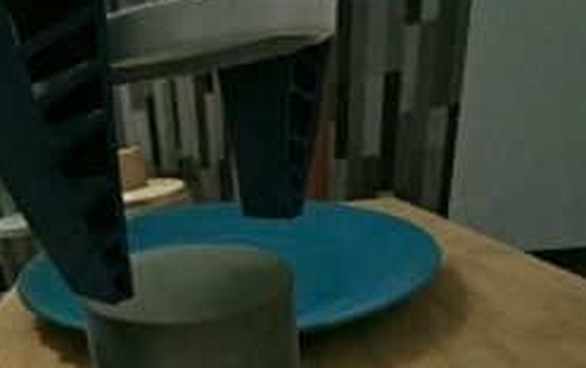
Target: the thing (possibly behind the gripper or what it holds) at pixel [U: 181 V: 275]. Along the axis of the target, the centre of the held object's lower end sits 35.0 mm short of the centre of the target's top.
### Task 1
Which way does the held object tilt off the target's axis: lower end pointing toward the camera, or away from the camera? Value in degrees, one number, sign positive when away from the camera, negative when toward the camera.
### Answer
-1
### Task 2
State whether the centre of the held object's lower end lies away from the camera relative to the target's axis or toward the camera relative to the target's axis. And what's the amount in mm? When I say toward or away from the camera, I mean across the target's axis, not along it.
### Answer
toward, 0.9 mm
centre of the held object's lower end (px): (183, 66)
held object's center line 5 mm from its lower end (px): (180, 30)
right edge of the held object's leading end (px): (329, 39)
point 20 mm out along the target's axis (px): (170, 166)
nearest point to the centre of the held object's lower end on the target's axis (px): (160, 70)
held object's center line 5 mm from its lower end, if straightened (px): (180, 30)
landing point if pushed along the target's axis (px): (201, 274)
